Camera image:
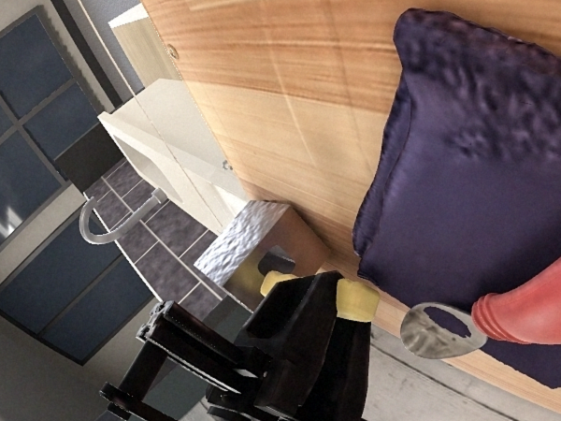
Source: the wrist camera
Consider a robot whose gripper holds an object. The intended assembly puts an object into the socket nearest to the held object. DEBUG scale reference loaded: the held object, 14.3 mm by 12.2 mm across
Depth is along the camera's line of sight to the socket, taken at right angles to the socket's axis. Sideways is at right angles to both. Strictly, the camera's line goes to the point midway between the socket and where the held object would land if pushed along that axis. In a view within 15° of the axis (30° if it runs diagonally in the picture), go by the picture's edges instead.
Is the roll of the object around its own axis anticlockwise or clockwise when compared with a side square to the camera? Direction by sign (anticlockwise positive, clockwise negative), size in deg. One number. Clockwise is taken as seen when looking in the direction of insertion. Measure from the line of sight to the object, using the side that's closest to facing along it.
-10
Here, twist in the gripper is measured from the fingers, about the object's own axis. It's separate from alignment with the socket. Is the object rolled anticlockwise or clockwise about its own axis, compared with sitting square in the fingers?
anticlockwise
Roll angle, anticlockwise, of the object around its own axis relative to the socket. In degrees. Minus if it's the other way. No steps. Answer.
15
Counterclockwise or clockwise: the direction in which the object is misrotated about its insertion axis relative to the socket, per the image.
counterclockwise
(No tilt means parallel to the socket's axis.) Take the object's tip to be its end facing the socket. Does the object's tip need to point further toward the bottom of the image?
No
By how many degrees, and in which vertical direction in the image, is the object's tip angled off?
9° down
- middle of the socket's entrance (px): (276, 266)
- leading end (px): (273, 286)
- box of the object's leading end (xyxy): [258, 271, 288, 300]
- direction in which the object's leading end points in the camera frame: [-0.54, 0.20, 0.82]
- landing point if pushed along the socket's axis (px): (270, 284)
